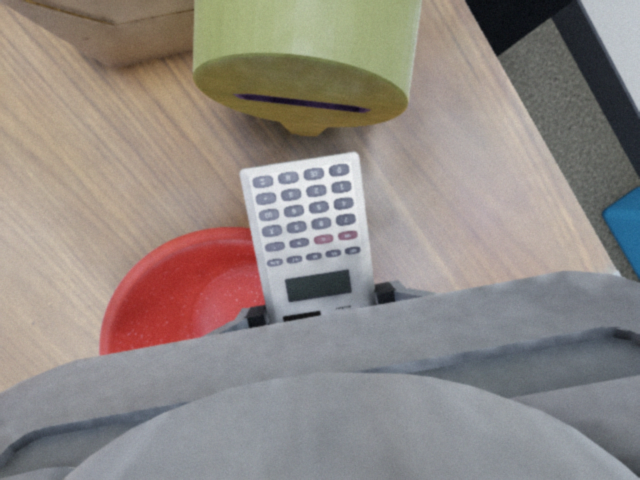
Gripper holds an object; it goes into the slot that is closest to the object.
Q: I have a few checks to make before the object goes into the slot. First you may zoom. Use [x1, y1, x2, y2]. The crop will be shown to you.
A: [150, 10, 520, 380]
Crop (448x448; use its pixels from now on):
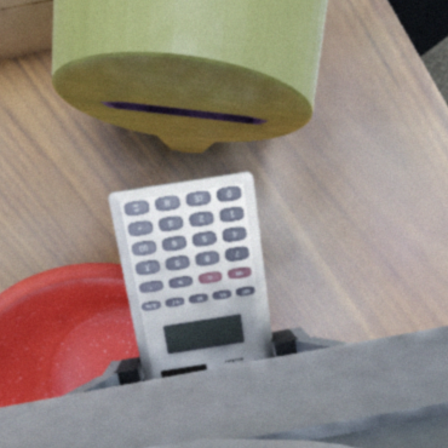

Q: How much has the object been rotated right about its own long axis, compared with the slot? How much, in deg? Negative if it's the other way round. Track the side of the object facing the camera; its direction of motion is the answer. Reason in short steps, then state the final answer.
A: Across its leading end, its midline runs from (108, 192) to (250, 170)
Matched to the slot, that would run from (108, 192) to (250, 171)
So it's rolled about 0°
Answer: 0

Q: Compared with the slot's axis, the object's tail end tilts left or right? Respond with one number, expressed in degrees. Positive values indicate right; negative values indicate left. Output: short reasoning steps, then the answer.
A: Leading end at (180, 181)
50 mm back along its center line: (200, 307)
If it were straight, that would be at (169, 309)
The difference has a component of 30.3 px right
At about 2.48 px/mm, that's 30.3 / 2.48 = 12.2 mm
Its tail end leans asin(12.2 / 50) = 14° that way, so its leading end points left
Answer: +14

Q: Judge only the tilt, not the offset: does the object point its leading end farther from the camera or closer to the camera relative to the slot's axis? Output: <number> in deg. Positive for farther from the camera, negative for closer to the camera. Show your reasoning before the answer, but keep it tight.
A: If it were straight, the object would be seen about 84° from end-on
It's seen about 85° from end-on
Its tail end leans 85 - 84 = 1° farther from the camera, so its leading end points closer to the camera
Answer: -1

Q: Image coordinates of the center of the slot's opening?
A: (185, 112)

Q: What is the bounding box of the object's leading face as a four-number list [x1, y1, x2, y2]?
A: [109, 170, 251, 192]

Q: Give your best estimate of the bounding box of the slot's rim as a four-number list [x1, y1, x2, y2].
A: [110, 102, 260, 123]

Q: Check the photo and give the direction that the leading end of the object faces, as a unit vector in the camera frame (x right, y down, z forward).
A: [-0.15, -0.97, -0.19]

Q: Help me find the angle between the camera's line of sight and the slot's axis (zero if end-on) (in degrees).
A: 74

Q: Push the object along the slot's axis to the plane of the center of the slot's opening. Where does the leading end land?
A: (185, 112)
